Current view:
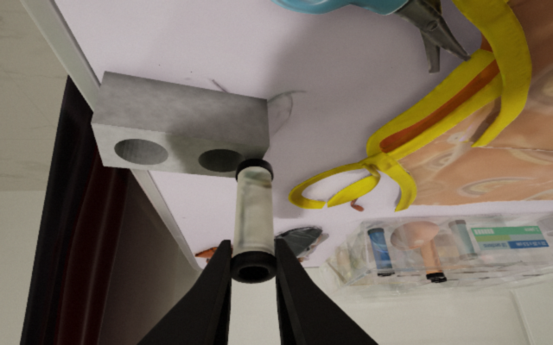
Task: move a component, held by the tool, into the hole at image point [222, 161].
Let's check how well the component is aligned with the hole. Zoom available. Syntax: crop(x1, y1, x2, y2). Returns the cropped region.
crop(120, 110, 340, 330)
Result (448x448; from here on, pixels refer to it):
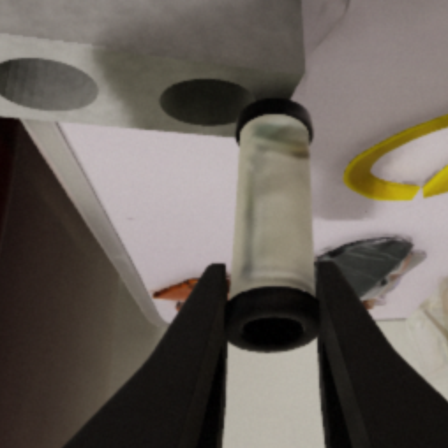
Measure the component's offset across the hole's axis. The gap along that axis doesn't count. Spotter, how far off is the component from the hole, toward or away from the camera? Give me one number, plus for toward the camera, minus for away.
-2.9 mm
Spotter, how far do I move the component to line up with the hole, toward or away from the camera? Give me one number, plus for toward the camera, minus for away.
+2.9 mm
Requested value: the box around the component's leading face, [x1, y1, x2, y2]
[235, 96, 312, 148]
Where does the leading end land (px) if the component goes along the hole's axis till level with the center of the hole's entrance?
(273, 109)
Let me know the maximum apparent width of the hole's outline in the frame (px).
96
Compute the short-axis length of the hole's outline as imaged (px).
47
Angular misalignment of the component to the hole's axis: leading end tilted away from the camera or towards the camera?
away
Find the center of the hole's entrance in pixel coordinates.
(208, 103)
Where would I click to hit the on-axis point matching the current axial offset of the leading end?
(207, 118)
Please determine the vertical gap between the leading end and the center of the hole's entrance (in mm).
3.9
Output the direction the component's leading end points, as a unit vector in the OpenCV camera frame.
[-0.07, -0.73, 0.68]
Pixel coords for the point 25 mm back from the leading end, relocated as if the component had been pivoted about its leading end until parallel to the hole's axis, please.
(277, 221)
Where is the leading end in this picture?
(274, 123)
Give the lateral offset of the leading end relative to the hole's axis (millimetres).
16.1
